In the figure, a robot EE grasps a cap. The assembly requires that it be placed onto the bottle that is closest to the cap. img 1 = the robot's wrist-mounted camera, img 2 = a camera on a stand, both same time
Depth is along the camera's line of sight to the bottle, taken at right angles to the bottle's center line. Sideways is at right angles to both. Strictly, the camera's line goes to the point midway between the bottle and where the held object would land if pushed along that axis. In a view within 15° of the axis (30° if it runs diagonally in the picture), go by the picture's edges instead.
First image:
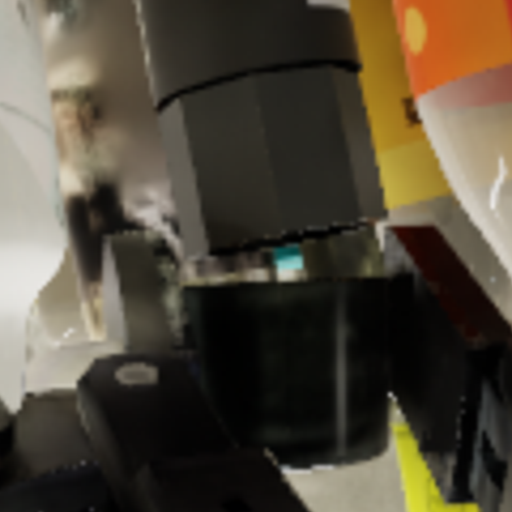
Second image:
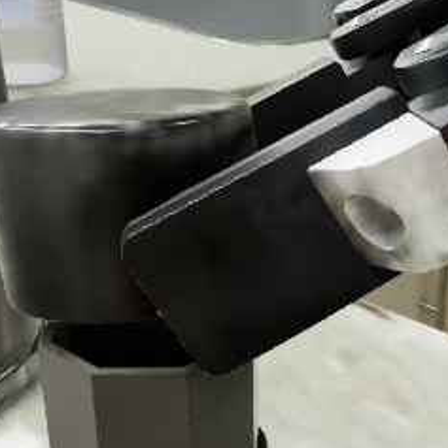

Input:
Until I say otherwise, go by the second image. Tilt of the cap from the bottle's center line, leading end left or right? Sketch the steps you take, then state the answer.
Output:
Leading end at (146, 280)
20 mm back along its center line: (124, 137)
If it were straight, that would be at (137, 141)
The difference has a component of 12.9 px left
At about 8.38 px/mm, that's 12.9 / 8.38 = 1.5 mm
Its tail end leans asin(1.5 / 20) = 4° that way, so its leading end points right
Answer: Right

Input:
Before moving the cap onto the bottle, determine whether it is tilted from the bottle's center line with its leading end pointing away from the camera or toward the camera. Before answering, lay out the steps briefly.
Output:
If it were straight, the cap would be seen about 65° from end-on
It's seen about 72° from end-on
Its tail end leans 72 - 65 = 7° away from the camera, so its leading end points toward the camera
Answer: Toward

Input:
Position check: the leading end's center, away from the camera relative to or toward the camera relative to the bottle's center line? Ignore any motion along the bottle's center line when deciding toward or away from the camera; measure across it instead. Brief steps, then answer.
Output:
The second image: leading end at (146, 280), bottle at (153, 323)
The first image: leading end at (267, 280), bottle at (286, 240)
Let g be the gap along the axis, d the offset away from the second image's camera, and s the offset to the right in the second image
s ≈ -0.6 mm
In the second image it looks 6.0 mm out along the axis: 0.88 g + 0.47 d = 6.0
In the first image it looks -3.7 mm across the axis (right is positive): -0.98 d + 0.22 s = -3.7
Solving: g = 4.9 mm, d = 3.6 mm
Answer: Away

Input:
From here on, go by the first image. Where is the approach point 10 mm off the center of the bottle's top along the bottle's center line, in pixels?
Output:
(300, 312)

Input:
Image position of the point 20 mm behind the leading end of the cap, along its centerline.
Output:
(272, 425)

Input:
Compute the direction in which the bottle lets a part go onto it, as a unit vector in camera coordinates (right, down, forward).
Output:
[-0.17, -0.98, 0.14]

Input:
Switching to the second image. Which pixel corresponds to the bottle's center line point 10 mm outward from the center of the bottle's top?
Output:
(149, 257)

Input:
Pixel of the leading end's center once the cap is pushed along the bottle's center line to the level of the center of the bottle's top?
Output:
(148, 312)

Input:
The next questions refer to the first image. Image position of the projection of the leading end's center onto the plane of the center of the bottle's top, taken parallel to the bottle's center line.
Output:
(260, 245)

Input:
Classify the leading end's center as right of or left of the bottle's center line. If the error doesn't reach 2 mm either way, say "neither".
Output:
Left
